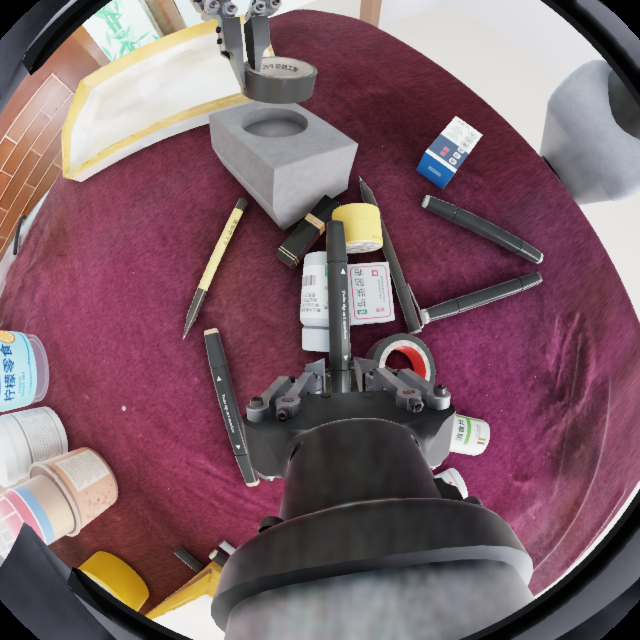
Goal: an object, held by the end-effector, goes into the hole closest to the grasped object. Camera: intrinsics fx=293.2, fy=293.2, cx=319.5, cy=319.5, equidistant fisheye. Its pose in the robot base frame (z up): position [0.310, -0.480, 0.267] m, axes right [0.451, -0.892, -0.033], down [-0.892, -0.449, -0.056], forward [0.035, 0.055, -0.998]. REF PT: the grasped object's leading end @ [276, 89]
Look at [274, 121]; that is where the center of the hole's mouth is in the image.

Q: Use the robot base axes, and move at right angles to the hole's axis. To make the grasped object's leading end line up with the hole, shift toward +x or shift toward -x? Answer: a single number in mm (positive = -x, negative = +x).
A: +1
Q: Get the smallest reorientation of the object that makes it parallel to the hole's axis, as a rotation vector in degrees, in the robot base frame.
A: [-3, 1, 1]
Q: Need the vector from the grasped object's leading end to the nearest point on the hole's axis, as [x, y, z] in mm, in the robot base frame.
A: [-0.6, -0.5, 0.2]
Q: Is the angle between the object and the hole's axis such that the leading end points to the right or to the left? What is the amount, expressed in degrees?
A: 2° left
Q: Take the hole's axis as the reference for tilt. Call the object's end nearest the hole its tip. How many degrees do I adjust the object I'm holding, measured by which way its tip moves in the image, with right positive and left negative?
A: 2°
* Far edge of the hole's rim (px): [275, 107]
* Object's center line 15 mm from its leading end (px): [278, 73]
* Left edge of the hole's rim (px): [240, 121]
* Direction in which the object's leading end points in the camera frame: [-0.19, 0.37, 0.91]
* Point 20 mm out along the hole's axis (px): [275, 101]
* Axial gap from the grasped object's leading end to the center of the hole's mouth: 31 mm
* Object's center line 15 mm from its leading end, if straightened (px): [277, 73]
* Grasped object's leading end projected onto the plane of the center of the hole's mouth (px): [274, 120]
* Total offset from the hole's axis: 1 mm
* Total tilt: 3°
